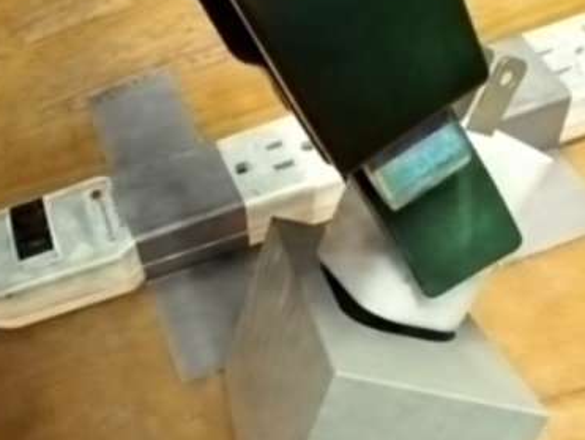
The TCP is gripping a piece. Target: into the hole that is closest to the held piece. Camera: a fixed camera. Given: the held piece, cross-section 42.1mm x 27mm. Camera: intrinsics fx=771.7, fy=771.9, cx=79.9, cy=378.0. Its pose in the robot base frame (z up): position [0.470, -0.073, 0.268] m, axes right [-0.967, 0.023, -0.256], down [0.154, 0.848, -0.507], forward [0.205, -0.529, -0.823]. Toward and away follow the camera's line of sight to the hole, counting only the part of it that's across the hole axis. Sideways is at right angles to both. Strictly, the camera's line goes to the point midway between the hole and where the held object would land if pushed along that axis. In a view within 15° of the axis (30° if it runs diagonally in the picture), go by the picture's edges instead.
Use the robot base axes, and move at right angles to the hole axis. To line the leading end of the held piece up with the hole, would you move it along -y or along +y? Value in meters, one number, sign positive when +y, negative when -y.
0.002

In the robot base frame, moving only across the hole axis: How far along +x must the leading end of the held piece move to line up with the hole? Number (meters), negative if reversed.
0.000

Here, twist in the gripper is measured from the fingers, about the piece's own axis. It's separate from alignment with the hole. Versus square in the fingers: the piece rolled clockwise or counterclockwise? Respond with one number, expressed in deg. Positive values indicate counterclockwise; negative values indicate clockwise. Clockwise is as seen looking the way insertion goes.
11

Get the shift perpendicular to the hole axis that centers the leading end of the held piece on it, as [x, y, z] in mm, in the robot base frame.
[-0.2, 1.9, 0.9]

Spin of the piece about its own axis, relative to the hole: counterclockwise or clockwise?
Counterclockwise

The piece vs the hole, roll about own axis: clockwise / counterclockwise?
Counterclockwise

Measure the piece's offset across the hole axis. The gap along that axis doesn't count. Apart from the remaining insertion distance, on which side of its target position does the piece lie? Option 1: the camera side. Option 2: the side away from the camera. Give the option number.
2

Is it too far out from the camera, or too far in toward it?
Too far out from the camera, 2 mm.

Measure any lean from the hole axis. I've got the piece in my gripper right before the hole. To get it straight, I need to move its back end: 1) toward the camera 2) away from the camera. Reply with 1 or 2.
1

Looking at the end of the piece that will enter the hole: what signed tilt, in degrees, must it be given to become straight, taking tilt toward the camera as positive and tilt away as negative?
-2°

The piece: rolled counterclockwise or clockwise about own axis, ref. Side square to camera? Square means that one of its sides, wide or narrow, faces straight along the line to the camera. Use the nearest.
Counterclockwise

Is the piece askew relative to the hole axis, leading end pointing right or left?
Left

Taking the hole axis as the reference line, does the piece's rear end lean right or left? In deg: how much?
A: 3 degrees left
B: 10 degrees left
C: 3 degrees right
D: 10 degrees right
C

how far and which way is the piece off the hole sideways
1 mm left

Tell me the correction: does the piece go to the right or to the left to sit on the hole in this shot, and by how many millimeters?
To the right, 1 millimeter
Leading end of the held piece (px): (382, 287)
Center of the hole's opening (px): (383, 296)
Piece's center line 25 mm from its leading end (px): (429, 194)
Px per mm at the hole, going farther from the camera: 1.4
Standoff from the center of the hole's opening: 0.002 m
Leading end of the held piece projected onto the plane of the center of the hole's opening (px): (380, 293)
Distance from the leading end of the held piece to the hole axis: 0.002 m
